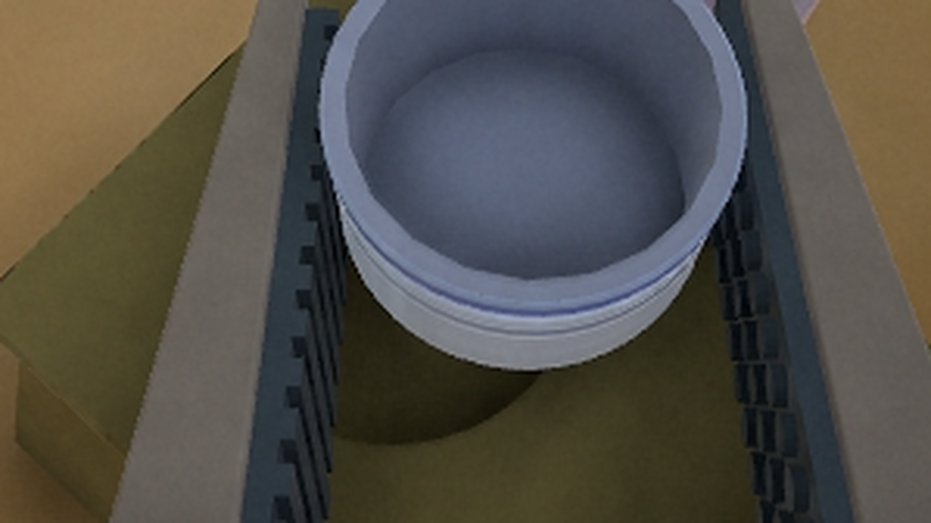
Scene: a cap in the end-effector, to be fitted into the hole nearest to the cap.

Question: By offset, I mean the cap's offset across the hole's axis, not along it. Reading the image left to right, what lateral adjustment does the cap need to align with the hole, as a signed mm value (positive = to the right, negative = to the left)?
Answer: -12 mm
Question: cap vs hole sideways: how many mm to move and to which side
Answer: 12 mm, left
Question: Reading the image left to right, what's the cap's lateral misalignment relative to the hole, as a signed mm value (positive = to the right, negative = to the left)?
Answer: +12 mm
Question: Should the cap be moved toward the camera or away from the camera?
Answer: toward the camera
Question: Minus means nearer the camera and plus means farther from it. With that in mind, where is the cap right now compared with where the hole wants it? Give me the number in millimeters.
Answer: +2 mm
